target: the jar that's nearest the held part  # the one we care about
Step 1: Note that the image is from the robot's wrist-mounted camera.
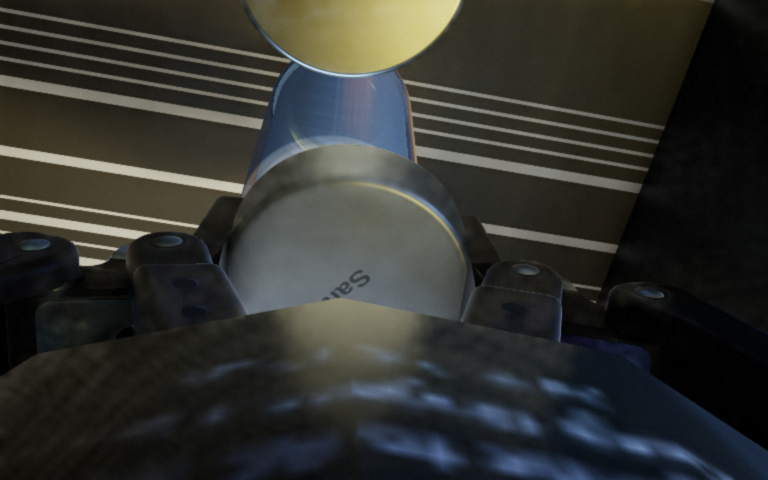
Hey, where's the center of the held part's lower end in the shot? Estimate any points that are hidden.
(349, 248)

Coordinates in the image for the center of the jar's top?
(330, 225)

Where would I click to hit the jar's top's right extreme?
(420, 231)

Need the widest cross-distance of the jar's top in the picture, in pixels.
180

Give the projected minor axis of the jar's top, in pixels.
154

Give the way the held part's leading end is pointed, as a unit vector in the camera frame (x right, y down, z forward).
[-0.01, -0.53, 0.85]

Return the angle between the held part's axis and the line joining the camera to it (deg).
33

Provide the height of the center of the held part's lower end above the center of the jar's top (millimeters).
32.8

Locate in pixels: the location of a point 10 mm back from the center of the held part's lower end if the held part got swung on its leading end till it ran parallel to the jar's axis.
(347, 277)

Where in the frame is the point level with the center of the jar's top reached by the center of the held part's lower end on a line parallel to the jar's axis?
(352, 172)

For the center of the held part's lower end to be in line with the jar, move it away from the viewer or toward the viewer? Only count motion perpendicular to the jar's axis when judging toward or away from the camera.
away

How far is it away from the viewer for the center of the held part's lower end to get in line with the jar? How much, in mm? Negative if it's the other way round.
14.0

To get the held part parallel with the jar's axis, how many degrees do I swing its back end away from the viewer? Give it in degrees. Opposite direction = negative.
-1

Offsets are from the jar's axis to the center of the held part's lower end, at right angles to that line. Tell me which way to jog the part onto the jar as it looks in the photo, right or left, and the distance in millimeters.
Left, 4.1 millimeters

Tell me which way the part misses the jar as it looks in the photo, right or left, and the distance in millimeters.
Right, 4.1 millimeters

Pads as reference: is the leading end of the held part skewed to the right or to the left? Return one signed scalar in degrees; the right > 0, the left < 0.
0
